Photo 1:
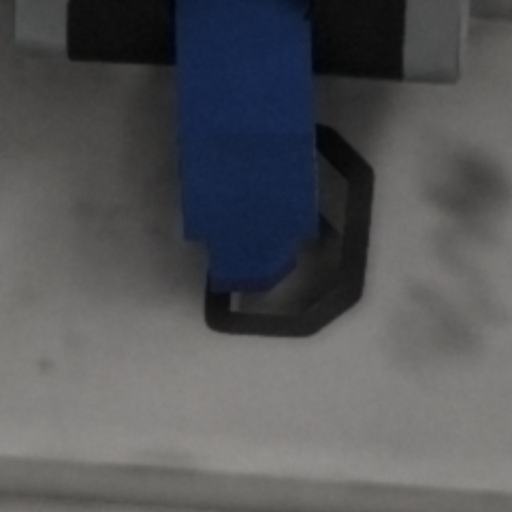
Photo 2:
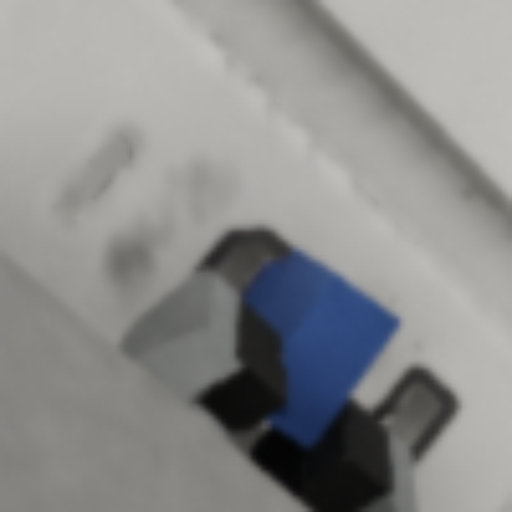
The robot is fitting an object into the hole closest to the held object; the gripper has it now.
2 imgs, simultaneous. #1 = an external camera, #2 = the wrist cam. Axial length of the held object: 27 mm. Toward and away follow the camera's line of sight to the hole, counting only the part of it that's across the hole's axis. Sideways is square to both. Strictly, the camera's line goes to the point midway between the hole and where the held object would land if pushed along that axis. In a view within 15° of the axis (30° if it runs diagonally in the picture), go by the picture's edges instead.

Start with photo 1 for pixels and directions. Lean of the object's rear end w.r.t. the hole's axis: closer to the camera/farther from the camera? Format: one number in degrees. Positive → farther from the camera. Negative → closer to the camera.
+4
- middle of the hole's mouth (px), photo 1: (290, 228)
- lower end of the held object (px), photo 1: (251, 212)
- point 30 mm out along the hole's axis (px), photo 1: (285, 52)
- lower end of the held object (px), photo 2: (258, 312)
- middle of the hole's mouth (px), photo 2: (231, 297)
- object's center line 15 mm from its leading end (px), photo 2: (292, 339)
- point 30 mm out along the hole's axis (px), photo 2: (308, 339)
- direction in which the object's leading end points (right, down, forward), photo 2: [-0.29, -0.27, 0.92]
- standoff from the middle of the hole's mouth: 3.4 mm
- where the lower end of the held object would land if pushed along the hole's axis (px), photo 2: (250, 308)
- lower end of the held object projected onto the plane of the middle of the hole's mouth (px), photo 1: (252, 231)
